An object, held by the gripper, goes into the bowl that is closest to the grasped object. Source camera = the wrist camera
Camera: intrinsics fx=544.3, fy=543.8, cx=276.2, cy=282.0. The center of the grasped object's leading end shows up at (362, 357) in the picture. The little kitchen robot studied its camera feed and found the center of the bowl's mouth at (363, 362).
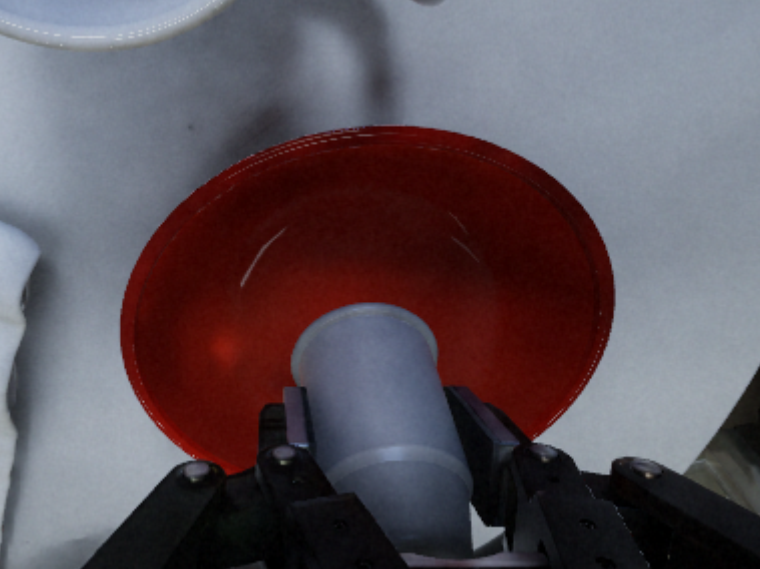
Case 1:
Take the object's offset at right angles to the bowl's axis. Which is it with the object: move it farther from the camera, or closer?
Move it farther from the camera, 7 mm.

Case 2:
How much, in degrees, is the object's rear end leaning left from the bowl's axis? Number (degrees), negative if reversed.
-1

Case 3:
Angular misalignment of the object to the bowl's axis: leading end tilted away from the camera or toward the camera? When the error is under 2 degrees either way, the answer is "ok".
ok

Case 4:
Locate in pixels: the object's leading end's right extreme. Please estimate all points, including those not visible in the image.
(435, 344)

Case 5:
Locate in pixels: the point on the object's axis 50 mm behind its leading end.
(392, 494)

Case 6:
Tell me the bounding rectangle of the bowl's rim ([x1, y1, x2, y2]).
[134, 144, 601, 496]

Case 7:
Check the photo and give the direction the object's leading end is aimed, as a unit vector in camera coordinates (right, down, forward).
[-0.01, -0.57, 0.82]

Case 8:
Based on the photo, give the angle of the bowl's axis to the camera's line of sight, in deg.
44 degrees

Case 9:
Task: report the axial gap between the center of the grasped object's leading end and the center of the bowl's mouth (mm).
4 mm

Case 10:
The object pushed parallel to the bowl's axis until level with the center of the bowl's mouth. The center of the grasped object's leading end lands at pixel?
(361, 348)

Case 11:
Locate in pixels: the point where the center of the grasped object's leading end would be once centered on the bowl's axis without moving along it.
(365, 371)
